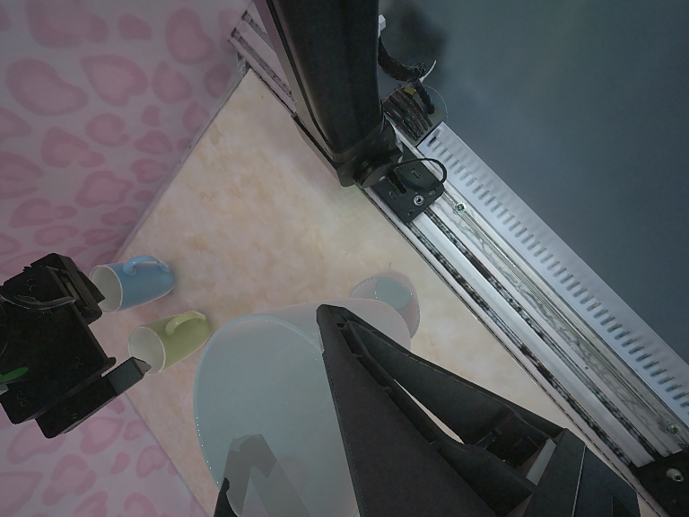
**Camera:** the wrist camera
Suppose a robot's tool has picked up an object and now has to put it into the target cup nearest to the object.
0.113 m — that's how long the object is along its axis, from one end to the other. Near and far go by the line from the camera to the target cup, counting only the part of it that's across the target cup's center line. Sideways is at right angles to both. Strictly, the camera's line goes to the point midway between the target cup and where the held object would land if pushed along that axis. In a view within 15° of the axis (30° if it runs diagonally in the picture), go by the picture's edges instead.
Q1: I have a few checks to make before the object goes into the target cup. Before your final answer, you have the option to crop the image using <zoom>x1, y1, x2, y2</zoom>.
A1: <zoom>90, 117, 490, 517</zoom>
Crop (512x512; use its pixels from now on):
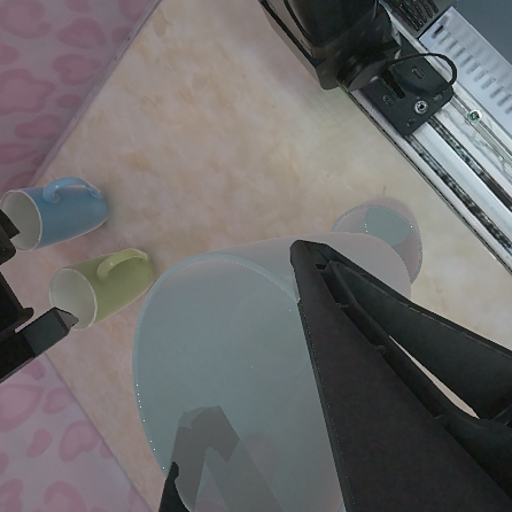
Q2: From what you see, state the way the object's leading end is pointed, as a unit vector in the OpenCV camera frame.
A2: [0.43, 0.00, 0.90]
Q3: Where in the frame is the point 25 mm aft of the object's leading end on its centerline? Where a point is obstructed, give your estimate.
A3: (345, 295)
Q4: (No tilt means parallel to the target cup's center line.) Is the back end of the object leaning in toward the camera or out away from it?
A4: toward
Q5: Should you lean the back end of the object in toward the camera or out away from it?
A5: away
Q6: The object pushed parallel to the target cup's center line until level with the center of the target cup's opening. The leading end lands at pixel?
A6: (380, 242)
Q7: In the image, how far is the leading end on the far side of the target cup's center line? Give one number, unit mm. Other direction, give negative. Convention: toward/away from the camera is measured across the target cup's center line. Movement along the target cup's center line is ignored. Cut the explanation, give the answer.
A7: -11
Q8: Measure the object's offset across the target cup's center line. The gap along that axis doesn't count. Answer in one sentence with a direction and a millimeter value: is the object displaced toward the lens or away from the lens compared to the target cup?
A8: It is displaced 11 mm toward the lens.
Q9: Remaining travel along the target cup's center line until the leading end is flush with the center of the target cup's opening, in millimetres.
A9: Hard to tell from this far: probably 55 to 84 mm. A closer look would settle it.
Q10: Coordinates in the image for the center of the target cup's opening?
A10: (372, 252)
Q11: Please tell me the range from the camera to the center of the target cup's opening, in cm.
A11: 28.0 cm
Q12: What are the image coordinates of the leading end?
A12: (361, 282)
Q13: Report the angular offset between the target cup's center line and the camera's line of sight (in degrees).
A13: 21
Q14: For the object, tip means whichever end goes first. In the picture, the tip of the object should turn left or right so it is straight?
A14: left
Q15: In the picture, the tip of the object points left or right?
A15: right
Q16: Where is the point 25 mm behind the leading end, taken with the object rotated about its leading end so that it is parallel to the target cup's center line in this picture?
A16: (352, 301)
